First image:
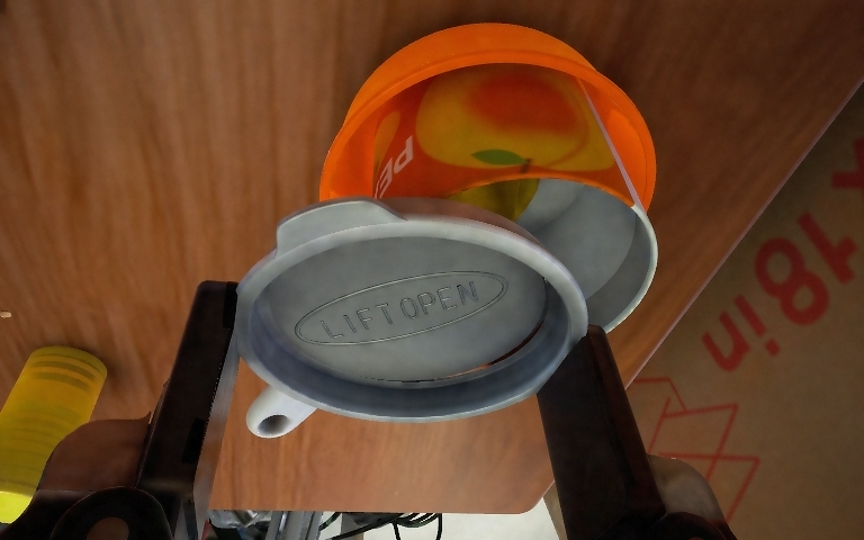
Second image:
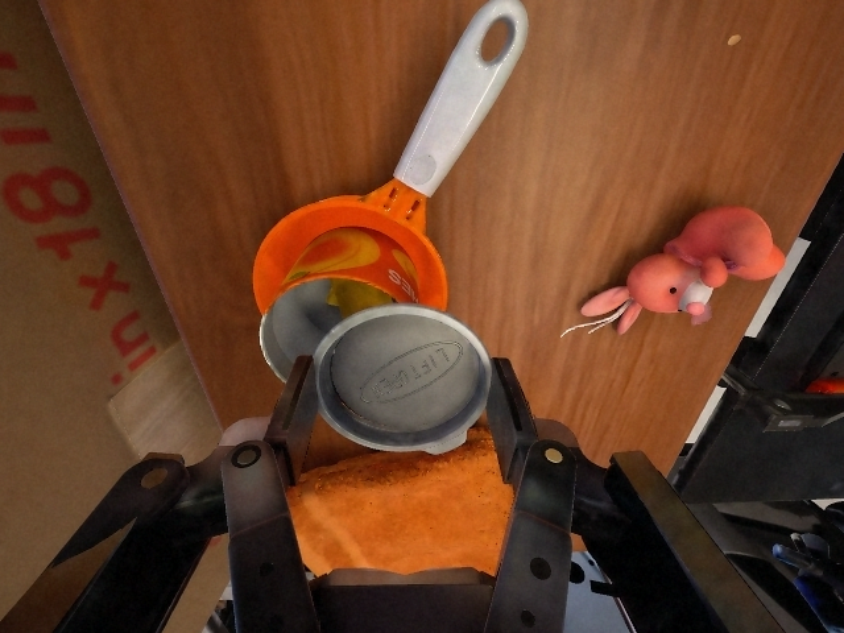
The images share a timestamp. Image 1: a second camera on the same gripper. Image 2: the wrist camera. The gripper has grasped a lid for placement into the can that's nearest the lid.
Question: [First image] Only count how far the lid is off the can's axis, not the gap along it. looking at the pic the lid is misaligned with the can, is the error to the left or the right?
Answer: to the left
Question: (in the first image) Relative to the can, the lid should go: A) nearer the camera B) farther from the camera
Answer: B
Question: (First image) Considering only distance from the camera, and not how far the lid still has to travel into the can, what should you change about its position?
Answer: Move it farther from the camera
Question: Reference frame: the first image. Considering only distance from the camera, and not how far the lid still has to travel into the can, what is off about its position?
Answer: It is too close to the camera
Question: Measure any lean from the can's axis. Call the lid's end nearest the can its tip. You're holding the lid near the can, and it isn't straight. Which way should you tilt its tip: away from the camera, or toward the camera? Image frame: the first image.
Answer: away
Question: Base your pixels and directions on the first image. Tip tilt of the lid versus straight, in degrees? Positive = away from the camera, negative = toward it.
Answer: -3°
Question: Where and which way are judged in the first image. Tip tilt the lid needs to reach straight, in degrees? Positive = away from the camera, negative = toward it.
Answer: +3°
